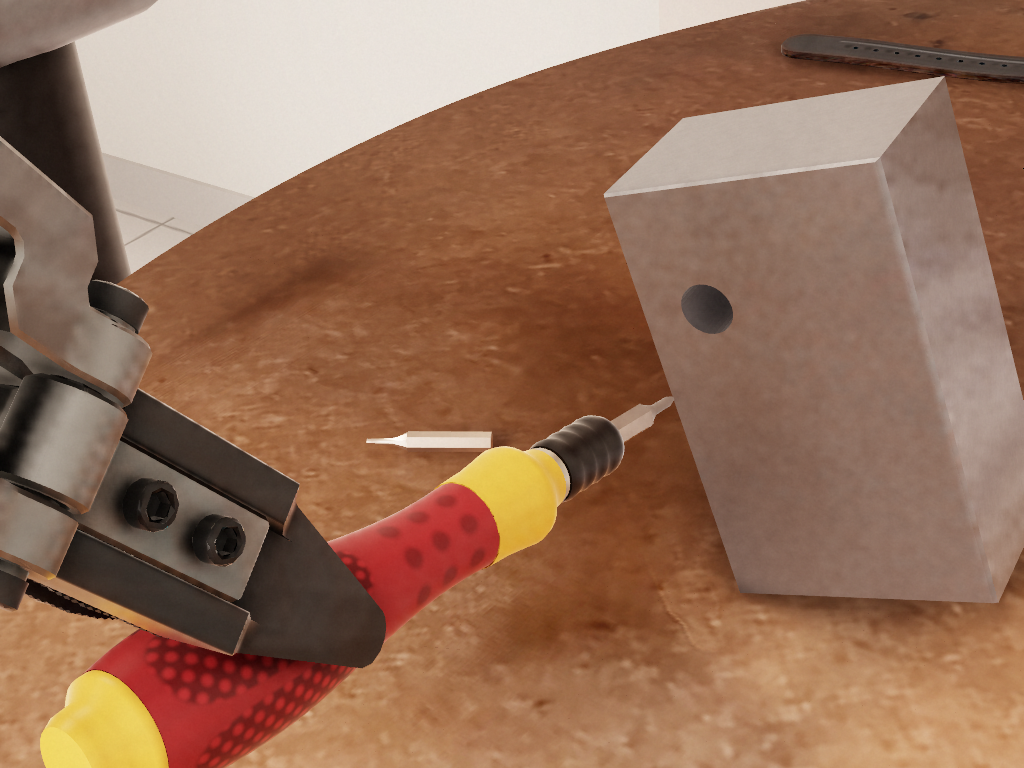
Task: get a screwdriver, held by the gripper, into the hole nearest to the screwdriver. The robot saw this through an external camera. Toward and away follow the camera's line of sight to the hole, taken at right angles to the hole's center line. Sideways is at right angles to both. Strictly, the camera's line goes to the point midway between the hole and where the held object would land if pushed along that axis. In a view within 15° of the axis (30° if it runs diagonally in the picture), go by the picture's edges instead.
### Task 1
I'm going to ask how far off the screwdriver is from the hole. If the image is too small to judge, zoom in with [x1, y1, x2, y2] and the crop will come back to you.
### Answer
[530, 240, 850, 560]
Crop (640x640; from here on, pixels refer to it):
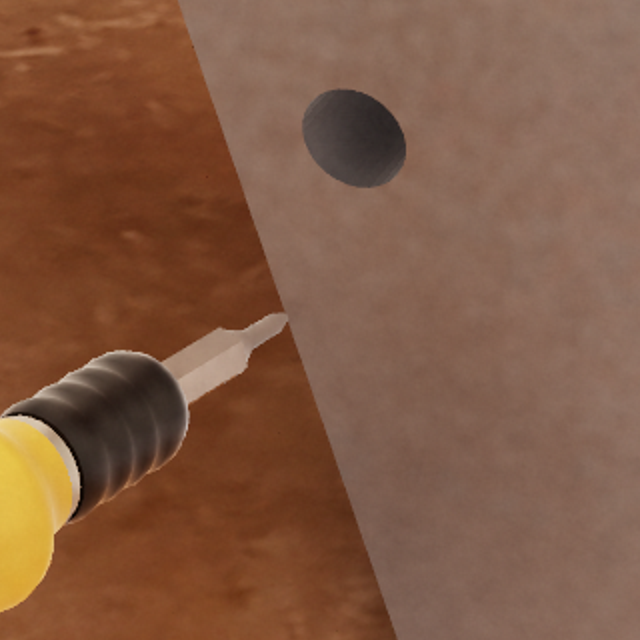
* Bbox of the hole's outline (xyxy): [302, 88, 406, 187]
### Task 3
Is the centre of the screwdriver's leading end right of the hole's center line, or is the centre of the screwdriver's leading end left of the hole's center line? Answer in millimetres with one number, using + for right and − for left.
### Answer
5.2
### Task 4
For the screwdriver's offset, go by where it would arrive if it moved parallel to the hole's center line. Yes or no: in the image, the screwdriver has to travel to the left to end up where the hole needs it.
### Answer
Yes
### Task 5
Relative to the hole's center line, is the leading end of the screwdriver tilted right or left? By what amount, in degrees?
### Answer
Right, 13 degrees
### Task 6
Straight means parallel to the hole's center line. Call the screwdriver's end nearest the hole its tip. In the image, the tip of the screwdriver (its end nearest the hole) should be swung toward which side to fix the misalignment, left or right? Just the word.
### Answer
left
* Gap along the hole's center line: 20.7 mm
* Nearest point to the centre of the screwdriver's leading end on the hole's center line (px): (253, 257)
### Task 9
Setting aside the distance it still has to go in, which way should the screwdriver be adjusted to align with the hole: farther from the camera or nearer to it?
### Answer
Nearer
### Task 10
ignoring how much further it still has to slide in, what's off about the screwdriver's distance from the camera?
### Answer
it's too far
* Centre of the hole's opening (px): (353, 138)
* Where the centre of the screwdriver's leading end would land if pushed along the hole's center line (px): (383, 195)
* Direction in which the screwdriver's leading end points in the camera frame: [0.62, -0.33, 0.71]
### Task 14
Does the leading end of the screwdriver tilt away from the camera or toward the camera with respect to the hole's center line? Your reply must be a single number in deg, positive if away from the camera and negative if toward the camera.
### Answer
3
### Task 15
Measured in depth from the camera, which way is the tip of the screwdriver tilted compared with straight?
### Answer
Away from the camera
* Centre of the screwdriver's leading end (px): (285, 316)
